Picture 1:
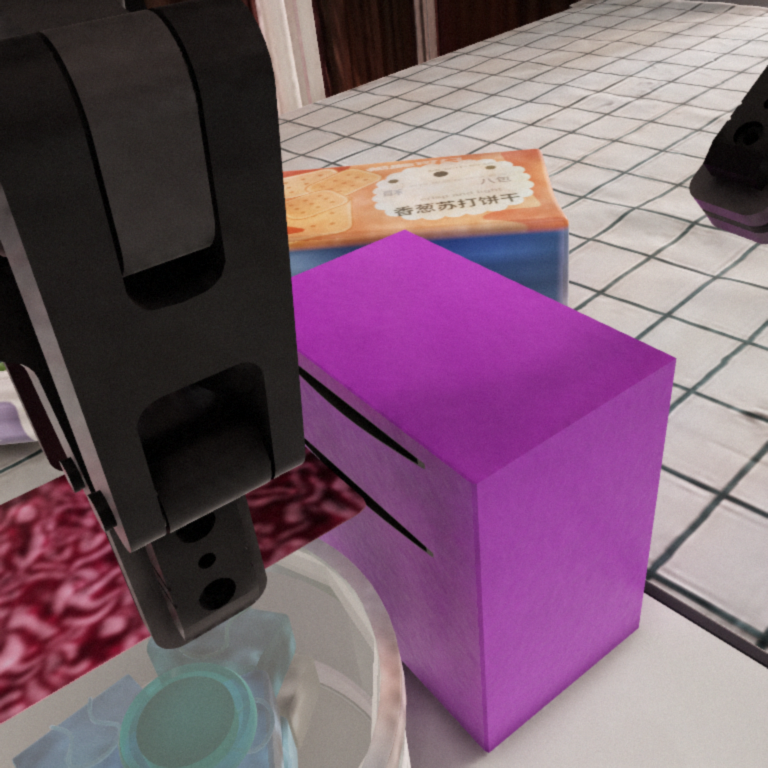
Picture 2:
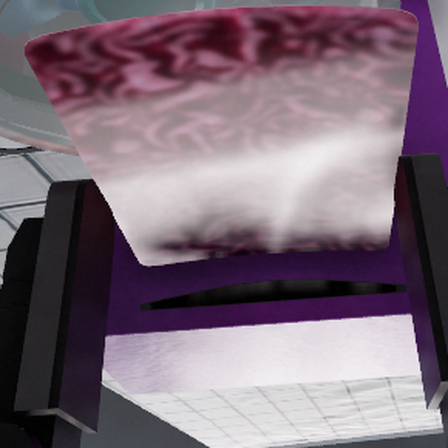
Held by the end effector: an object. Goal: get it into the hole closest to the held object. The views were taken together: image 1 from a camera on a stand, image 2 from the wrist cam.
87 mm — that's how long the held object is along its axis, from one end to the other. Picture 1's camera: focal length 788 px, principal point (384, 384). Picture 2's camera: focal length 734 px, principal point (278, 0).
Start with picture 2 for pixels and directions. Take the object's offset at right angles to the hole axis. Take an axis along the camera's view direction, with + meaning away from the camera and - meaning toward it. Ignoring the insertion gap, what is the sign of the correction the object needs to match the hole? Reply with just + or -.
-

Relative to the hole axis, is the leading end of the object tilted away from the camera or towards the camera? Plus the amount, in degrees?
0.9° towards

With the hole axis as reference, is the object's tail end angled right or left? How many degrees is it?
0.9° right
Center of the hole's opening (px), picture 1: (341, 406)
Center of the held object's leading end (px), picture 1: (303, 442)
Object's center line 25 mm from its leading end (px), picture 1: (206, 495)
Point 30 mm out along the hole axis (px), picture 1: (229, 464)
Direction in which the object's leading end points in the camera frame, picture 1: [0.80, -0.43, 0.41]
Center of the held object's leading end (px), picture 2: (264, 255)
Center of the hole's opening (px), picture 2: (272, 290)
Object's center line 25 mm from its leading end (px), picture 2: (255, 208)
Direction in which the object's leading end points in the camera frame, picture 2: [0.06, 0.65, 0.76]
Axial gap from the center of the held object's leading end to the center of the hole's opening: 12 mm
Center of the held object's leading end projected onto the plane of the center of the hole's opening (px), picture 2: (268, 273)
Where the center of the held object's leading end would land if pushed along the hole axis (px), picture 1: (345, 420)
